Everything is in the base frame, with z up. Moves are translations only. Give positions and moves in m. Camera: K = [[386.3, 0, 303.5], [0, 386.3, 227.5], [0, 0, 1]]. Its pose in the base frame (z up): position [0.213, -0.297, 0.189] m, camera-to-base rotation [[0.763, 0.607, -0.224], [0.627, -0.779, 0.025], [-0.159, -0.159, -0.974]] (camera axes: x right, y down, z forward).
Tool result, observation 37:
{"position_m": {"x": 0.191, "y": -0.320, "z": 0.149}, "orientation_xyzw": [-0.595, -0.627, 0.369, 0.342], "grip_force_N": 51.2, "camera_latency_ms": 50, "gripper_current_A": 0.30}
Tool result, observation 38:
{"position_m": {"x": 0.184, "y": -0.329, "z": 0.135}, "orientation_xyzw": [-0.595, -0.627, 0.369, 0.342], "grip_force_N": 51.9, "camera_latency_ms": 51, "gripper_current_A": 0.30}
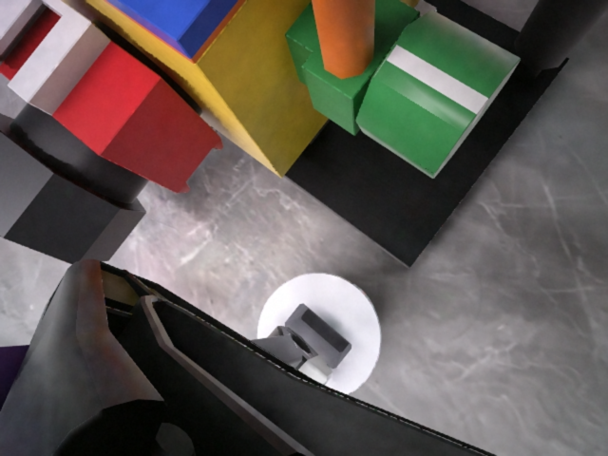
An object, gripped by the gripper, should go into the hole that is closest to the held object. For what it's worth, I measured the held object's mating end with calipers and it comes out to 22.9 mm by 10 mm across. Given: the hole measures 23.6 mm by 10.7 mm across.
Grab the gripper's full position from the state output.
{"x": 0.184, "y": -0.329, "z": 0.135}

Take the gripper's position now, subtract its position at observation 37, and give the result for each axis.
{"x": -0.007, "y": -0.009, "z": -0.014}

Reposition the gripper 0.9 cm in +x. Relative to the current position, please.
{"x": 0.009, "y": 0.000, "z": 0.000}
